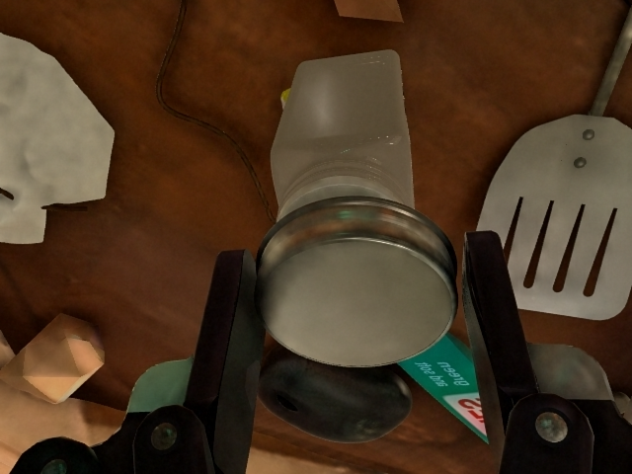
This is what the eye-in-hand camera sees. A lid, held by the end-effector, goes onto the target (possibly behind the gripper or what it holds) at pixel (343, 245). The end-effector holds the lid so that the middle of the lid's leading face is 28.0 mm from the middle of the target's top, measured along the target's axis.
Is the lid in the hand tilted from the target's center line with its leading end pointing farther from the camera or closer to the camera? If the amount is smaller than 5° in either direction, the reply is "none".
closer
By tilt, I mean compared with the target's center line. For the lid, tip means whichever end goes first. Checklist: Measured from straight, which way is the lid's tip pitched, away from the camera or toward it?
The tip is pitched 8° toward the camera.
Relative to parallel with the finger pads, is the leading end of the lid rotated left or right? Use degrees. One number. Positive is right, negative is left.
0
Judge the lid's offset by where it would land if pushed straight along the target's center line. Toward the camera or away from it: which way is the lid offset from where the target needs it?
Toward
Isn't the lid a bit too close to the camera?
Yes
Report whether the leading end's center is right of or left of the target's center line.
right
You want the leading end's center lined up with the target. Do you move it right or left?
left
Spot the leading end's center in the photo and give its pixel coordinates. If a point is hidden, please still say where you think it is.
[355, 272]
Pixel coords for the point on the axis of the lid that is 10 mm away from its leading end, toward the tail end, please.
[354, 306]
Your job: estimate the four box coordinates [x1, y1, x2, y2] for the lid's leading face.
[256, 194, 456, 333]
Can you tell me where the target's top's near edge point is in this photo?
[345, 184]
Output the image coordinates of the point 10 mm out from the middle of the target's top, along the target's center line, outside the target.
[342, 268]
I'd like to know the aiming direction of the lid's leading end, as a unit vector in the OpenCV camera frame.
[0.06, -0.68, 0.73]
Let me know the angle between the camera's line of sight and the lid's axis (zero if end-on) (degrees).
47
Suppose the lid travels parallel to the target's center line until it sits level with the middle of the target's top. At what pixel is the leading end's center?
[356, 205]
